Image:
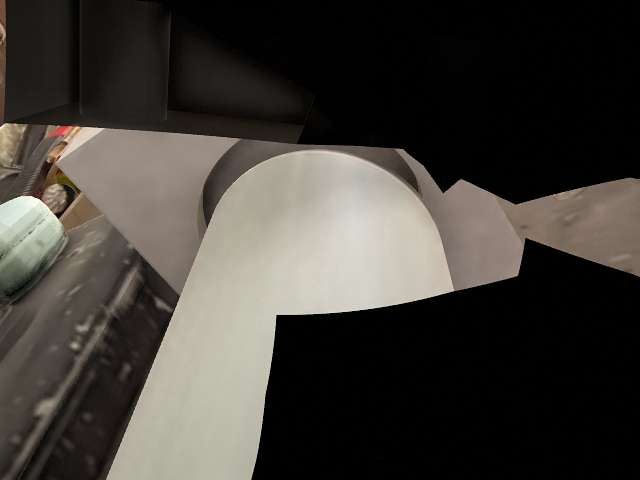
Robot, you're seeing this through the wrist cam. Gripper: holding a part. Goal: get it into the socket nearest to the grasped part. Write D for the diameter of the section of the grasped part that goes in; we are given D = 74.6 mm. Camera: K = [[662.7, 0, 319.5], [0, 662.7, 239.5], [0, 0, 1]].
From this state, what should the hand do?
Swing the part's rear end 4° right, pivoting on its leading end. Shift the part 2.9 mm left and 4.8 mm toward the camera. Then slide it straight in.

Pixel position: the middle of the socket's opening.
[312, 228]

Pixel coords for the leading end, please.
[323, 259]

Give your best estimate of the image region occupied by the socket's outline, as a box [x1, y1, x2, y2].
[197, 118, 426, 320]

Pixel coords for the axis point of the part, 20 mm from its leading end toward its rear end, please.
[320, 294]

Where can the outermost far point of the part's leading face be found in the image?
[328, 353]

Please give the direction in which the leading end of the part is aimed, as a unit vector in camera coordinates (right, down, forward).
[0.04, -0.48, 0.87]

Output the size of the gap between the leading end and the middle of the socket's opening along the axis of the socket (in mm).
12.1 mm

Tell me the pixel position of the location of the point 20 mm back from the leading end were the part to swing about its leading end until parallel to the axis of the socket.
[326, 294]

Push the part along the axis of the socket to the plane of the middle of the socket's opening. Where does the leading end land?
[322, 240]
